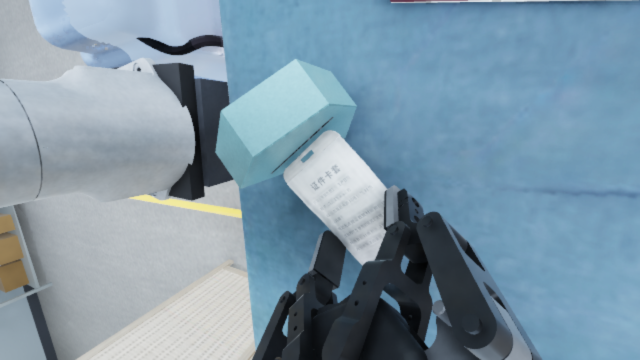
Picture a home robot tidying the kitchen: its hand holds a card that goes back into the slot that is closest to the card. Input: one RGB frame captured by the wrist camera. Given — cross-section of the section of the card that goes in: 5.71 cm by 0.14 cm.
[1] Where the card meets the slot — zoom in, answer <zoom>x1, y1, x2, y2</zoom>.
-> <zoom>220, 70, 430, 280</zoom>
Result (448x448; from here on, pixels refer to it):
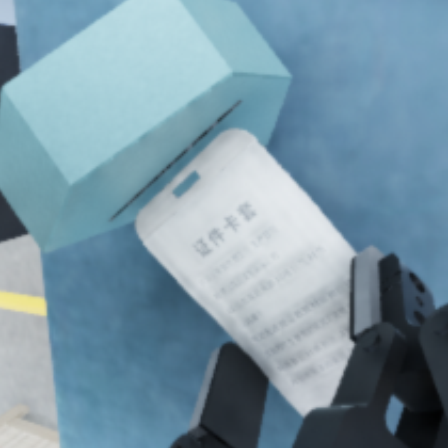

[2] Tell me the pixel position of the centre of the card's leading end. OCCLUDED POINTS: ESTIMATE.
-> [176, 174]

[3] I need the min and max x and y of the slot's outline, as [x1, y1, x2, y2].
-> [115, 105, 234, 216]

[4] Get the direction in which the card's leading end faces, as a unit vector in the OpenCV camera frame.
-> [-0.67, -0.74, -0.06]

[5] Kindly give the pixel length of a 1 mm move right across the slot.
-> 3.1

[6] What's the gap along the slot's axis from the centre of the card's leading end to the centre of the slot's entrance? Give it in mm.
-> 4 mm

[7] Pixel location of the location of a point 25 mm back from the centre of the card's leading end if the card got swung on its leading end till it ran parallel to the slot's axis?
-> [221, 237]

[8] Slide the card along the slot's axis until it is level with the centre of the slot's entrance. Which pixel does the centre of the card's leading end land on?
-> [169, 165]

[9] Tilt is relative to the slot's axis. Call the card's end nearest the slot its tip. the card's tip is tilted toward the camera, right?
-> yes

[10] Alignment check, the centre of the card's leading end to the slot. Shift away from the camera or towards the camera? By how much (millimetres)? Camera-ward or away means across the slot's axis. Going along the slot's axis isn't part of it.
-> Can't tell exactly from this view: somewhere between 5 mm towards and 8 mm away. A closer look or another angle would help.

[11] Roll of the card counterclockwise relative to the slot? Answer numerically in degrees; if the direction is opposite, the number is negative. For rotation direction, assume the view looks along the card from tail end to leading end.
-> 4

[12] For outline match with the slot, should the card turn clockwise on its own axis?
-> yes

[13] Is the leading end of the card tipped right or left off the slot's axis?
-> left

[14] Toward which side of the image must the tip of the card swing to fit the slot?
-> Right

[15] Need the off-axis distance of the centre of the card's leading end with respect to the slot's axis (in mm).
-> 0
